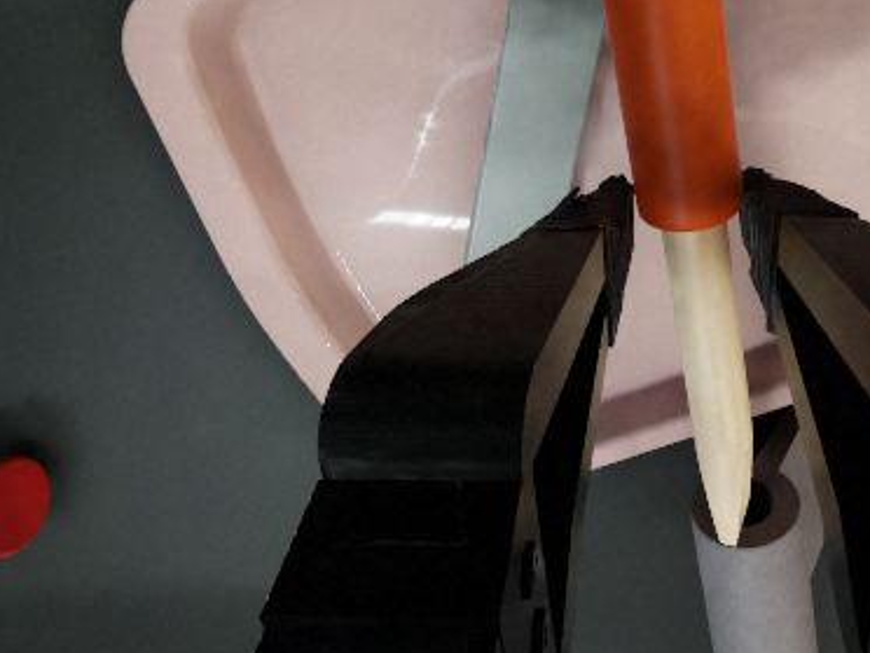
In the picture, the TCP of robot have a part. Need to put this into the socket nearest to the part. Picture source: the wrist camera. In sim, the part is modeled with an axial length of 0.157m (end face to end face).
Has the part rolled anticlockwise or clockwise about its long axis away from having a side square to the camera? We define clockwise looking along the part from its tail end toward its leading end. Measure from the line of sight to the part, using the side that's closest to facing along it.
clockwise
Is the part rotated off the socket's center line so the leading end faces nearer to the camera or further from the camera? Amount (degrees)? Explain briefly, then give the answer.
Leading end at [735, 520]
50 mm back along its center line: [708, 331]
If it were straight, that would be at [706, 323]
The difference has a component of 8.1 px nearer to the camera
At about 2.92 px/mm, that's 8.1 / 2.92 = 2.8 mm
Its tail end leans asin(2.8 / 50) = 3° that way, so its leading end points further from the camera
So: further, 3°
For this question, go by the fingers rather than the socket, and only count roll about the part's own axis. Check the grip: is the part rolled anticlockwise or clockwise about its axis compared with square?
clockwise
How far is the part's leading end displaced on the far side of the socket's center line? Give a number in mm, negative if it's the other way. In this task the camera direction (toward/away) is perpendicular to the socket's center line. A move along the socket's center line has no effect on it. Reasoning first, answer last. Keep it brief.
Leading end at [735, 520], socket at [744, 502]
Gap along the axis ≈ 3.7 mm
Pushed straight in, it lands at [737, 534]
Its miss has a component of 30.7 px nearer to the camera
Scale that way ≈ 3.64 px/mm
Offset = 30.7 / 3.64 = 8.4 mm
So: -8.4
